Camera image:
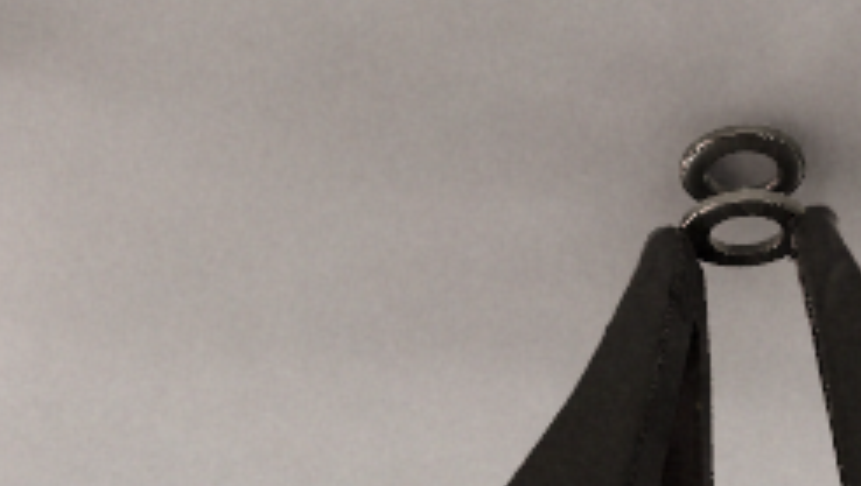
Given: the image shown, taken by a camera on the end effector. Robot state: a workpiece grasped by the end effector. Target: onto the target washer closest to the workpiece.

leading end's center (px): (745, 225)
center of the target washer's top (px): (743, 176)
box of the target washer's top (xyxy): [679, 133, 806, 213]
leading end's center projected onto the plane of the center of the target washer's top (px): (741, 184)

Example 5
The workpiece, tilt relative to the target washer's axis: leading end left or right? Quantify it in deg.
0.4 deg right

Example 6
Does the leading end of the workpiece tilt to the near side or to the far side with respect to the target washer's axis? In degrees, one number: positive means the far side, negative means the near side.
-3.0

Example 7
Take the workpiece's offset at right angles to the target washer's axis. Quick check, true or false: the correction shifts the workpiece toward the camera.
True
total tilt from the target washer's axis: 3.1 deg
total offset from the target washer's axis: 2 mm
